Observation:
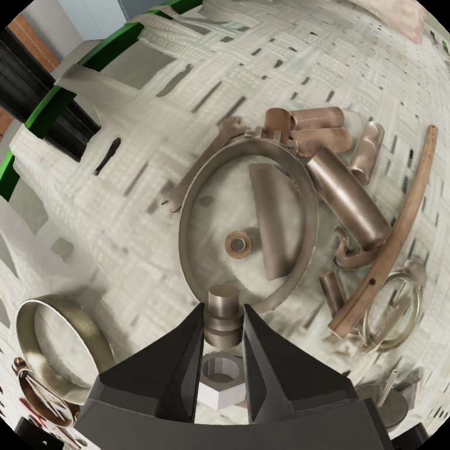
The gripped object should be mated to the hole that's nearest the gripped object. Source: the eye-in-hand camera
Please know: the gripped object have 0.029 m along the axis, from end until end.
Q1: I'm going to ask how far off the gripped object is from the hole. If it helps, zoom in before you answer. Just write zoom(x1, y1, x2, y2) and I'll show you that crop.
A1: zoom(110, 260, 290, 440)
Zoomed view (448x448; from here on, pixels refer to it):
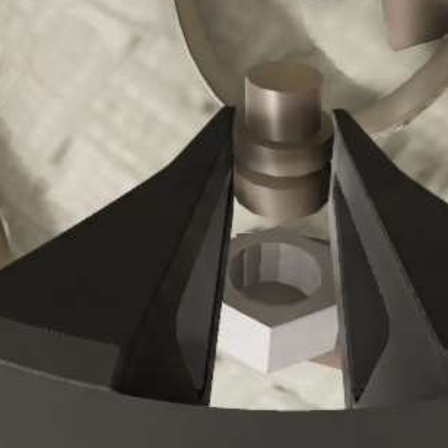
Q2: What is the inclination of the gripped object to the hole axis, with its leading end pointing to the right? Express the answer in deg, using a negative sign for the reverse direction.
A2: 1
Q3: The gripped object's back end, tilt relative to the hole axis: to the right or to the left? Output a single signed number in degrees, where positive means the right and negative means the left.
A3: -1
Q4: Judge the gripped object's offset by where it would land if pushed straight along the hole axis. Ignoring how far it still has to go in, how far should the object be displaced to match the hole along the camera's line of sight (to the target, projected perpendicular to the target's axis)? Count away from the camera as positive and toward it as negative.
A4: +4.2 mm
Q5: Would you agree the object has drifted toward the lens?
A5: Yes
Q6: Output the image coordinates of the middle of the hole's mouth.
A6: (275, 272)
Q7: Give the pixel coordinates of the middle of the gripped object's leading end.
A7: (281, 190)
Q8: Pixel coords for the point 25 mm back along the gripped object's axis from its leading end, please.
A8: (285, 94)
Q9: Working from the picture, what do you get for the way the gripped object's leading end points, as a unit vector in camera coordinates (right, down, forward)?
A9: [-0.04, 0.99, 0.10]
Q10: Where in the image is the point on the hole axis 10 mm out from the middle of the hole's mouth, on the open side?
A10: (277, 247)
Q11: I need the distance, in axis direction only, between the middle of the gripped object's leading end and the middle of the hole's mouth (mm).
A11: 32.7 mm
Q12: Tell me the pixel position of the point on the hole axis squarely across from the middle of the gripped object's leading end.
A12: (282, 179)
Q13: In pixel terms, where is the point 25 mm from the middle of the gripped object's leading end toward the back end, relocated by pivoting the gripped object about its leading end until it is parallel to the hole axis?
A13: (288, 95)
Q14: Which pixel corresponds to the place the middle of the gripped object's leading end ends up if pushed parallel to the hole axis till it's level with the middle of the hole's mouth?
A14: (274, 283)
